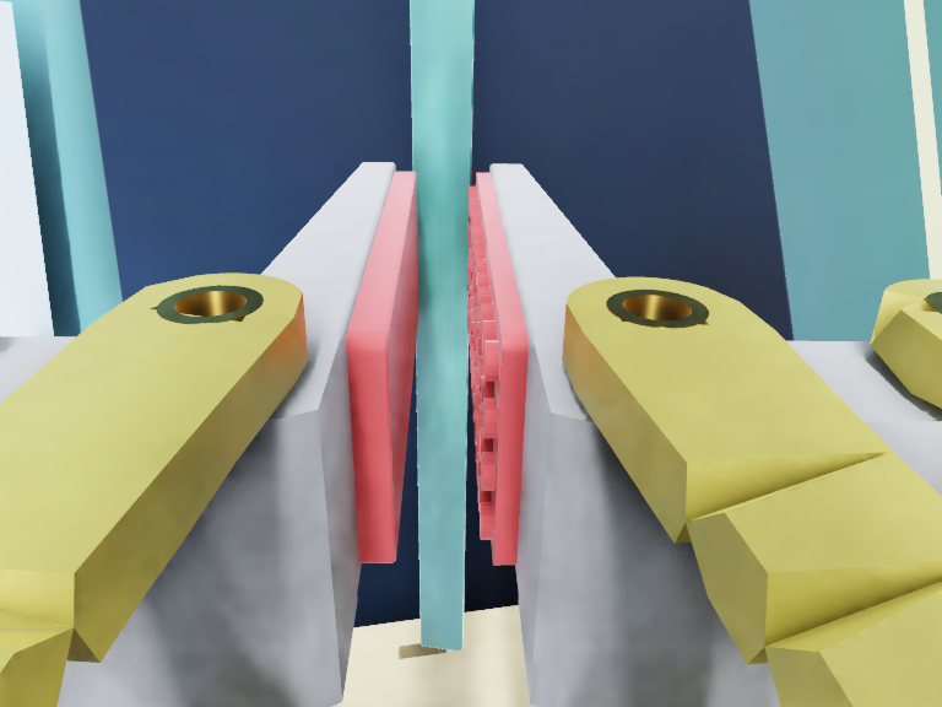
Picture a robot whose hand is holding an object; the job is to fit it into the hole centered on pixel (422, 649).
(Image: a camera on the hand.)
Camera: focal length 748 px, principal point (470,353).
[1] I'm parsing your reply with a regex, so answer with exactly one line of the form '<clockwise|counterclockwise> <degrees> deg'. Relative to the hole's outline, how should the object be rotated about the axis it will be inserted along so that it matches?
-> counterclockwise 12 deg
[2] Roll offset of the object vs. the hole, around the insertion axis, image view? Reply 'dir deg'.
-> cw 12
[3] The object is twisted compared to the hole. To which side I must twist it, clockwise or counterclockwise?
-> Counterclockwise
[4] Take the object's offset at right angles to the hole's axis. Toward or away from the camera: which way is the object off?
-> Toward the camera
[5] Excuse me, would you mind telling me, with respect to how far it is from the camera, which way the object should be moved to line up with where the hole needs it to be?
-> Farther from the camera
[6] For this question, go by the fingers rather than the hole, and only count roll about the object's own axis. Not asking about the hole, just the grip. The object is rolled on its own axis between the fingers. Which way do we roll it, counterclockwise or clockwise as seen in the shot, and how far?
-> Counterclockwise, 11°
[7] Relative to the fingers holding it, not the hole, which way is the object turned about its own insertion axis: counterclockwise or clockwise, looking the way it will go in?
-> Clockwise
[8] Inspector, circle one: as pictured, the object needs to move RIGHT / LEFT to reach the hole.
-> Left
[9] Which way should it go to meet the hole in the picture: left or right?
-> Left
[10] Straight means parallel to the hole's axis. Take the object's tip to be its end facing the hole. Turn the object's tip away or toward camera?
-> toward
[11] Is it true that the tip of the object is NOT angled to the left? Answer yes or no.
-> no
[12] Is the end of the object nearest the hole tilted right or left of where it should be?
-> left
